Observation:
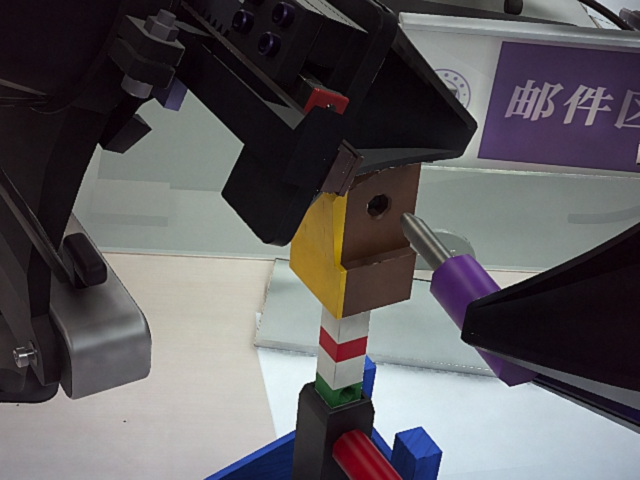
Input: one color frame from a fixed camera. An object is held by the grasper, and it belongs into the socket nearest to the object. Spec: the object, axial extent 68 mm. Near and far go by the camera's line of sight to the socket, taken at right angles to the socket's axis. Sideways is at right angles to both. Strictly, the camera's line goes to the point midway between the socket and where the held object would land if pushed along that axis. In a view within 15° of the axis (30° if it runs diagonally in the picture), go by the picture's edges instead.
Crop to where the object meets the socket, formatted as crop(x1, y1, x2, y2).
crop(350, 160, 480, 290)
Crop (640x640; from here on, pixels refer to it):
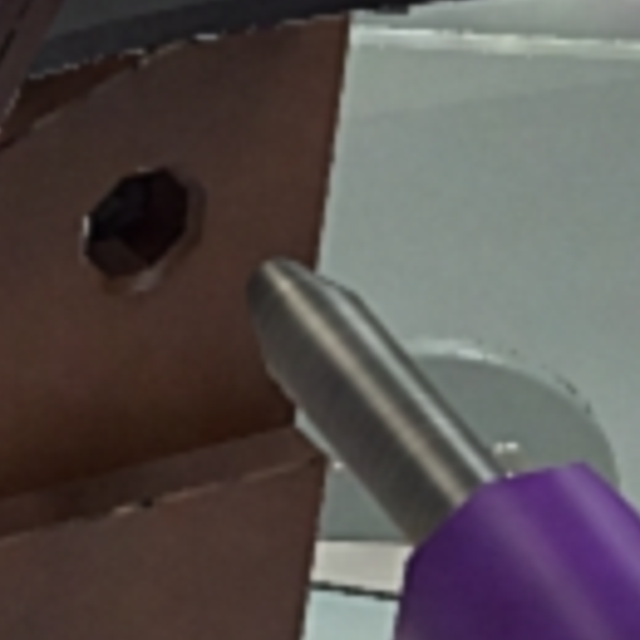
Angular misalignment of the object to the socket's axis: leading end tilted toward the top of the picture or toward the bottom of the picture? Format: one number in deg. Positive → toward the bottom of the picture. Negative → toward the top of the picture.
-6
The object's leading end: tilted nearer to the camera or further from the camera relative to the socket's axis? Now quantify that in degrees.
1° further
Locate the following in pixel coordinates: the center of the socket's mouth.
(142, 229)
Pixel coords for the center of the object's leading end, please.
(270, 281)
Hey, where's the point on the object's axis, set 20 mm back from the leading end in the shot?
(427, 471)
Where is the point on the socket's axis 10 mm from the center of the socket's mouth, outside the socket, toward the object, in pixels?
(228, 310)
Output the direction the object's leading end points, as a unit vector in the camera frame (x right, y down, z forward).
[-0.41, -0.57, 0.72]
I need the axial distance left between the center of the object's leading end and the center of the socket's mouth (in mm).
11.2
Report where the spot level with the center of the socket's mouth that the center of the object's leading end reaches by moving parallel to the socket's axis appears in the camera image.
(172, 191)
